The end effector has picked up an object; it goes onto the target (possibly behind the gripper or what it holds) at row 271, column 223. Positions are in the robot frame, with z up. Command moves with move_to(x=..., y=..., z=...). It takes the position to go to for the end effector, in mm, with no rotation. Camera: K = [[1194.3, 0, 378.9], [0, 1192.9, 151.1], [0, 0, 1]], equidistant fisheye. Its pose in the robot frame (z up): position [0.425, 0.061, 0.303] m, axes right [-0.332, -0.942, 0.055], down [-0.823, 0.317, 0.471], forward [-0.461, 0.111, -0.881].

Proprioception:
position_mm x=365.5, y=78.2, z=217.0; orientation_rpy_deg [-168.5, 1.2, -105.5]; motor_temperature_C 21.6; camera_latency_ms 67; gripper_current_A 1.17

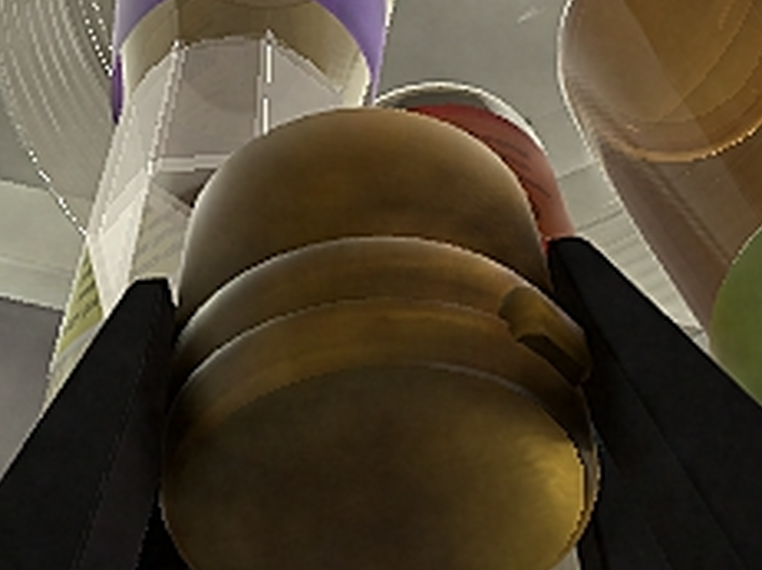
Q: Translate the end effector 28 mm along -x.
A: move_to(x=337.5, y=78.2, z=217.0)
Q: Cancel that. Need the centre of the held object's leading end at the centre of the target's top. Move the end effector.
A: move_to(x=366.4, y=92.4, z=213.4)
